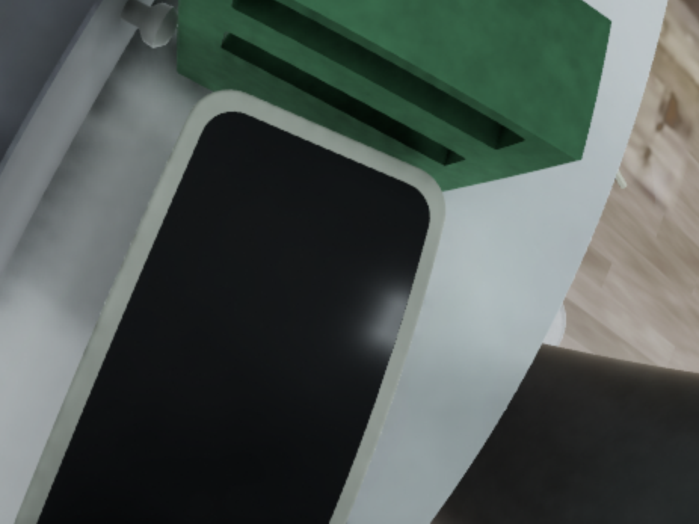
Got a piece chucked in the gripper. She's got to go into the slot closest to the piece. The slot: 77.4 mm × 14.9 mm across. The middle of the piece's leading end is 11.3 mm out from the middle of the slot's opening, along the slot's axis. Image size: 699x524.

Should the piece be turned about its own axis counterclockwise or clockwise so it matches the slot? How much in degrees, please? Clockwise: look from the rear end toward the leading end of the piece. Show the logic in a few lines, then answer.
Across its leading end, its midline runs from (224, 92) to (426, 180)
Matched to the slot, that would run from (224, 93) to (426, 179)
So it's rolled about 1° clockwise
Answer: Counterclockwise, 1°
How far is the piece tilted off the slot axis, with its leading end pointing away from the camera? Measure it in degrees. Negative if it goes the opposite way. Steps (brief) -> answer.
If it were straight, the piece would be seen about 74° from end-on
It's seen about 67° from end-on
Its rear end leans 74 - 67 = 7° toward the camera, so its leading end points away from the camera
Answer: +7
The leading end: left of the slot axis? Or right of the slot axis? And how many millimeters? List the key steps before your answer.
Leading end at (329, 138), slot at (343, 102)
Gap along the axis ≈ 11.3 mm
Pushed straight in, it lands at (345, 103)
Its miss has a component of 2.0 px right
Scale that way ≈ 3.5 px/mm
Offset = 2.0 / 3.5 = 0.6 mm
Answer: Right, 0.6 mm
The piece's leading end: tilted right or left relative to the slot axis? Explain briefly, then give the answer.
Leading end at (329, 138)
50 mm back along its center line: (268, 309)
If it were straight, that would be at (249, 302)
The difference has a component of 19.8 px right
At about 3.86 px/mm, that's 19.8 / 3.86 = 5.1 mm
Its rear end leans asin(5.1 / 50) = 6° that way, so its leading end points left
Answer: Left
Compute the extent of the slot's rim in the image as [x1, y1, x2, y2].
[220, 29, 467, 166]
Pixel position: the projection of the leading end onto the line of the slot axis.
(327, 137)
